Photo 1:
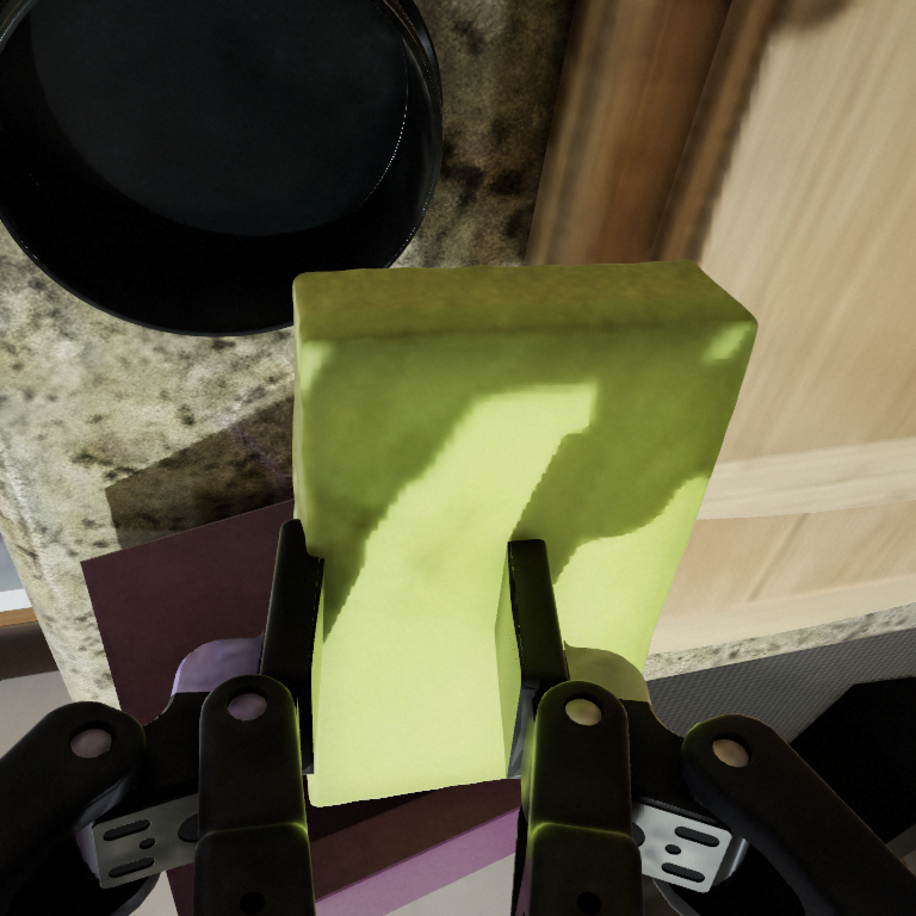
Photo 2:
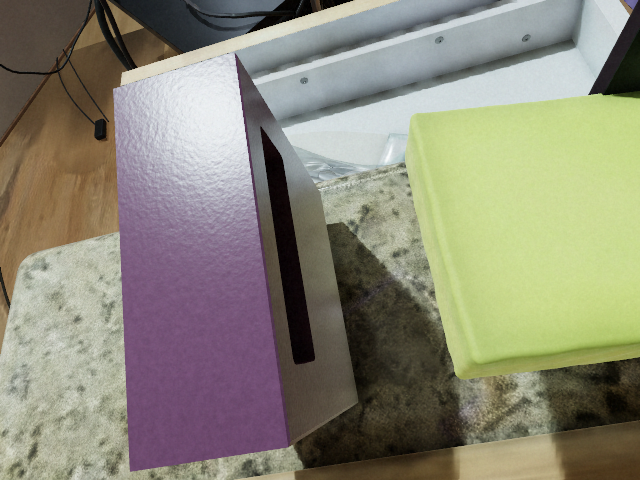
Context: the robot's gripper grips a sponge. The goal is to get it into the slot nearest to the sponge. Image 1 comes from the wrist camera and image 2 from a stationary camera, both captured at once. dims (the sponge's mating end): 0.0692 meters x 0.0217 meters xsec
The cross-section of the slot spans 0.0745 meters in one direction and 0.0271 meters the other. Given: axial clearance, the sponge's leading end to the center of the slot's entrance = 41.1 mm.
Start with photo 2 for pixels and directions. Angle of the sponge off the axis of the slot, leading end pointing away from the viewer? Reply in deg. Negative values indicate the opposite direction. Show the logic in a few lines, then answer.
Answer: Leading end at (427, 239)
50 mm back along its center line: (625, 216)
If it were straight, that would be at (638, 193)
The difference has a component of 15.2 px away from the viewer
At about 2.12 px/mm, that's 15.2 / 2.12 = 7.2 mm
Its back end leans asin(7.2 / 50) = 8° that way, so its leading end points toward the viewer
=> -8
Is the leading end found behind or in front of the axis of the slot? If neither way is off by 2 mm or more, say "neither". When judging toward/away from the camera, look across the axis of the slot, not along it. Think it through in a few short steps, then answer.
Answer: Photo 2: leading end at (427, 239), slot at (287, 244)
Photo 1: leading end at (459, 746), slot at (365, 766)
Let g be the gap along the axis, d the offset away from photo 2's camera, and s the offset downward in photo 2
s ≈ 7.3 mm
In photo 2 it looks 34.8 mm out along the axis: 0.97 g + 0.23 d - 0.01 s = 34.8
In photo 1 it looks 20.6 mm across the axis (right is positive): -0.68 d + 0.73 s = 20.6
Solving: g = 41.3 mm, d = -22.5 mm
=> In front
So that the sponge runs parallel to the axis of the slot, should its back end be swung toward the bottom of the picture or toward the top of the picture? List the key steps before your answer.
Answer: Leading end at (427, 239)
50 mm back along its center line: (625, 216)
If it were straight, that would be at (638, 193)
The difference has a component of 21.2 px toward the bottom of the picture
At about 4.1 px/mm, that's 21.2 / 4.1 = 5.2 mm
Its back end leans asin(5.2 / 50) = 6° that way, so its leading end points toward the top of the picture
=> Up
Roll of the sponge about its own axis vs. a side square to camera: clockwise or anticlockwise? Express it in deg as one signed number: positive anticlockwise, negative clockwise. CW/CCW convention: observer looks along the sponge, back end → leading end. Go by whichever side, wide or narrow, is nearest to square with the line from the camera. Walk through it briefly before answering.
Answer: Across its leading end, its midline runs from (403, 138) to (459, 373)
Square to the camera, that would run from (411, 108) to (443, 372)
So it's rolled about 28° clockwise
=> -28
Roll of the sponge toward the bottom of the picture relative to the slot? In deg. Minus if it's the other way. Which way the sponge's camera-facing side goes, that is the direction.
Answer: -13
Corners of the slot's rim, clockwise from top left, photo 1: (211, 774), (468, 673), (512, 757), (243, 874)
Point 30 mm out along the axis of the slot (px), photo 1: (370, 715)
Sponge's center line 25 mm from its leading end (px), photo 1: (470, 676)
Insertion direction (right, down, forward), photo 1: [-0.11, 0.65, 0.75]
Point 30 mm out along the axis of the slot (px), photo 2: (380, 223)
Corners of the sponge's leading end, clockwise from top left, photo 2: (406, 111), (469, 360), (450, 382), (400, 160)
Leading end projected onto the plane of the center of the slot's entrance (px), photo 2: (274, 273)
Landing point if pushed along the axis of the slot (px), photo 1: (442, 814)
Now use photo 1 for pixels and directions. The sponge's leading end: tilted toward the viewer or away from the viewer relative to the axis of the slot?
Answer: Toward
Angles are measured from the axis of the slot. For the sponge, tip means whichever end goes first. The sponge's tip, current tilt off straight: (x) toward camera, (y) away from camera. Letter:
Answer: x
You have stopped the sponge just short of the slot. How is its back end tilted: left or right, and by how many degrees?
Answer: Left, 2°
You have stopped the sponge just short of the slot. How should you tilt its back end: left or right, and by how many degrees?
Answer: Right, 2°
